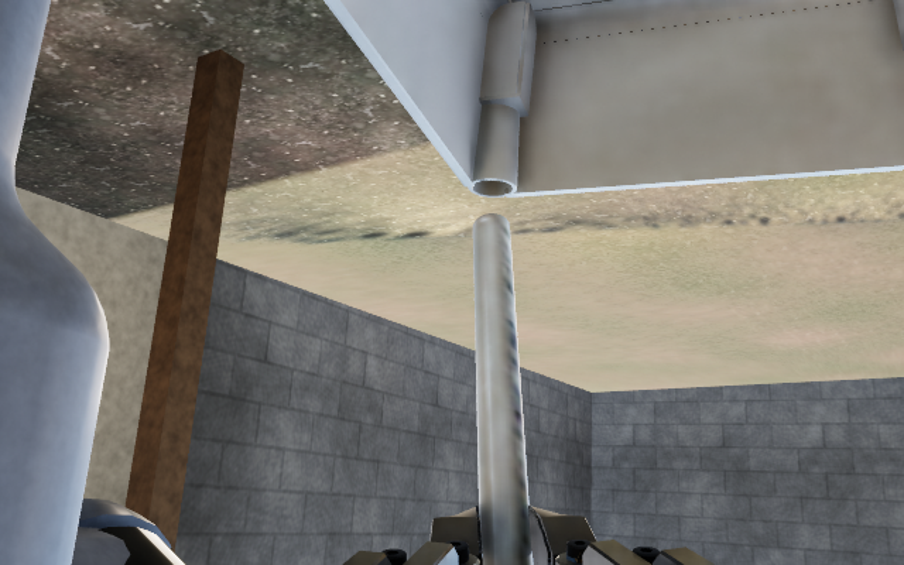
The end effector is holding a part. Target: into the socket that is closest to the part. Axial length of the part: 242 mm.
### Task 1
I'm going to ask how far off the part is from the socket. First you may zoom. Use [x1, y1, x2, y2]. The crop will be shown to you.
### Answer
[390, 140, 630, 380]
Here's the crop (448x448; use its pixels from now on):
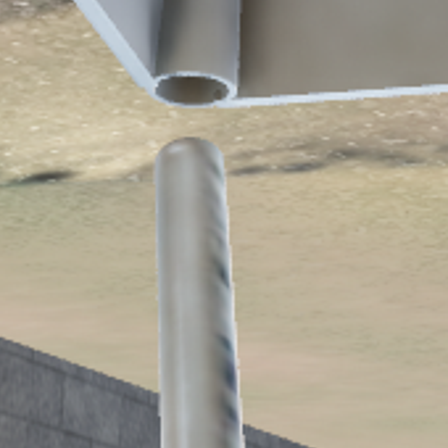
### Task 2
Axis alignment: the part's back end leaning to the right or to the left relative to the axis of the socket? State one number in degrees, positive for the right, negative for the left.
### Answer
4
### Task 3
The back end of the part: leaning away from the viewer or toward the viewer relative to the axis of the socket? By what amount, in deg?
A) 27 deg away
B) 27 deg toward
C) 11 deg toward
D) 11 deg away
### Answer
B
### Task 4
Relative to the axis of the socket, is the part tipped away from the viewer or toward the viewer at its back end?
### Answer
toward
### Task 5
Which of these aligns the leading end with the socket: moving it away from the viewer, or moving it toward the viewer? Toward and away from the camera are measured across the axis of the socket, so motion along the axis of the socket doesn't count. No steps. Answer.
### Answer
toward
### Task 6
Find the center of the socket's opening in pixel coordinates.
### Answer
(191, 90)
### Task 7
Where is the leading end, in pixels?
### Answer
(189, 161)
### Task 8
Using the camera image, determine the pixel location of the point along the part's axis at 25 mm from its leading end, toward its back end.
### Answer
(193, 250)
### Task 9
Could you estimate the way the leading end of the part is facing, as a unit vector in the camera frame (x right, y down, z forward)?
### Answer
[0.00, -0.74, 0.68]
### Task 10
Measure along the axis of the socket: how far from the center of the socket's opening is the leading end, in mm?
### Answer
10.2 mm
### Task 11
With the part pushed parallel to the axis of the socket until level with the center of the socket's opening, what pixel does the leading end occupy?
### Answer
(191, 115)
